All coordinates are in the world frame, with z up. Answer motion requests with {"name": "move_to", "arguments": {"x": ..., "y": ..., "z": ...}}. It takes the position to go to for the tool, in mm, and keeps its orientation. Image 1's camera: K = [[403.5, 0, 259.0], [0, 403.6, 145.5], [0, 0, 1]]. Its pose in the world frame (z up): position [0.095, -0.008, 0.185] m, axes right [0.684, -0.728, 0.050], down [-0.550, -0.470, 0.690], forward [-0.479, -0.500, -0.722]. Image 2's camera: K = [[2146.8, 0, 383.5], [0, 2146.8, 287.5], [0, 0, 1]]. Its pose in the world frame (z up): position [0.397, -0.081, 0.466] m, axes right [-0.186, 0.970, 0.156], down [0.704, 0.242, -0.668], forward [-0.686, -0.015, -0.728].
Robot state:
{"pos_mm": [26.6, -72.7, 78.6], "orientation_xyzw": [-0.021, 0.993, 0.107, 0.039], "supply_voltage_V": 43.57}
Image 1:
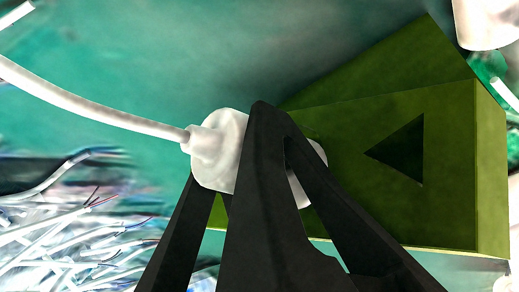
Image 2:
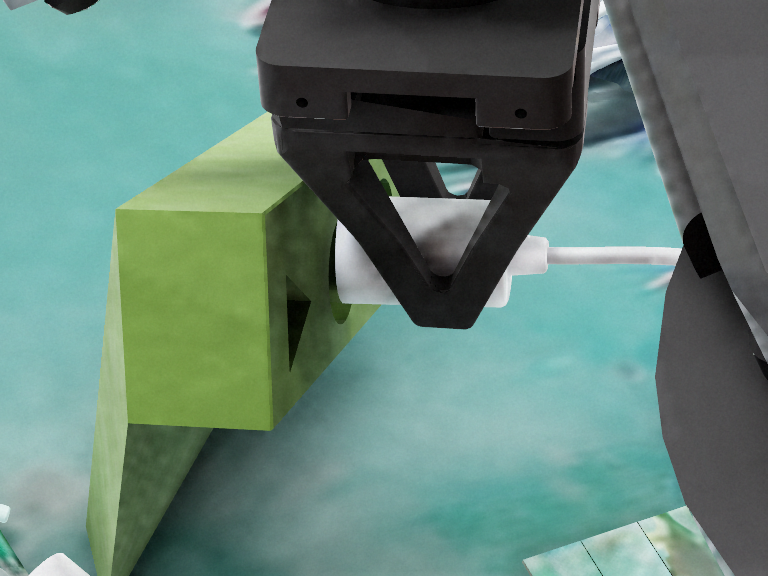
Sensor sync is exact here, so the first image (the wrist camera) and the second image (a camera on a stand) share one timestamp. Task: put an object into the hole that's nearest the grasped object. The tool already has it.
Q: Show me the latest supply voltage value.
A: 43.57 V

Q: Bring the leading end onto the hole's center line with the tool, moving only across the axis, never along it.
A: {"name": "move_to", "arguments": {"x": 25.2, "y": -70.2, "z": 70.5}}
